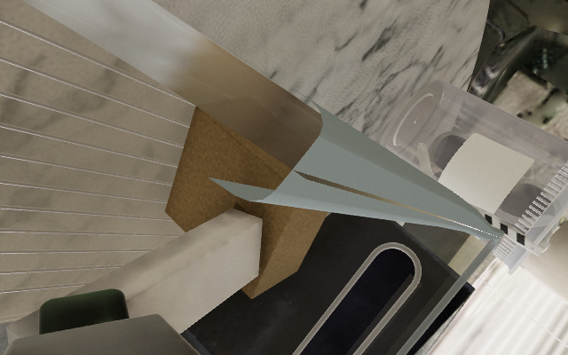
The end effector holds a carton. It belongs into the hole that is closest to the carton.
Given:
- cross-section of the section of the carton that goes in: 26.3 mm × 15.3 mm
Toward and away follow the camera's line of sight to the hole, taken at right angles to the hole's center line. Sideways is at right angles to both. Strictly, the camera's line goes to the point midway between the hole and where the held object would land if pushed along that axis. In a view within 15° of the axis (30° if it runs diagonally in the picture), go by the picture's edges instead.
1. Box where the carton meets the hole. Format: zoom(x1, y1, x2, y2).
zoom(70, 65, 360, 355)
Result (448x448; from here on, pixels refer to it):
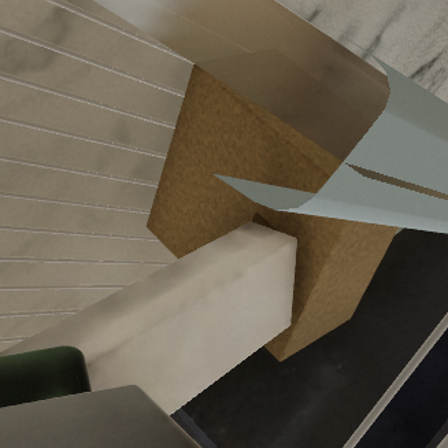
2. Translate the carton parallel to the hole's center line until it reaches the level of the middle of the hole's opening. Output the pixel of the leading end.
(278, 269)
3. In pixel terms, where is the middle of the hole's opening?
(261, 267)
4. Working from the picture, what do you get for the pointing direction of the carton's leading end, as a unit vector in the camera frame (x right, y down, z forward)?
[0.52, -0.27, 0.81]
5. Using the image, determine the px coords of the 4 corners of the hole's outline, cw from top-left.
(255, 211), (298, 250), (266, 321), (227, 283)
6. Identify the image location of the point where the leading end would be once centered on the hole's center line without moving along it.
(254, 270)
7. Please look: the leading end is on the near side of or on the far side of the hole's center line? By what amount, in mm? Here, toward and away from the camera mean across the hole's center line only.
5.9 mm to the near side
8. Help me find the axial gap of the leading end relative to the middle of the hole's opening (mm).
2.8
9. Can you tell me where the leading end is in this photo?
(271, 273)
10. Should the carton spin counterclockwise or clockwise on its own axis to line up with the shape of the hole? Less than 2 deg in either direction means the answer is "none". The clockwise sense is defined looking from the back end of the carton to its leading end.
clockwise
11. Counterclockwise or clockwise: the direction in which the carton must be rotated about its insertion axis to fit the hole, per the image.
clockwise
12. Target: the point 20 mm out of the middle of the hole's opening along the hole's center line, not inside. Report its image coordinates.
(207, 292)
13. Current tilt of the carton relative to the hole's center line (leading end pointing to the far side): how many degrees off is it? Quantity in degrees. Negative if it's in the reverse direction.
+6
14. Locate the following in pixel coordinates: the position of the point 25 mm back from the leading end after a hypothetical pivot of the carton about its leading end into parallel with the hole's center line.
(201, 307)
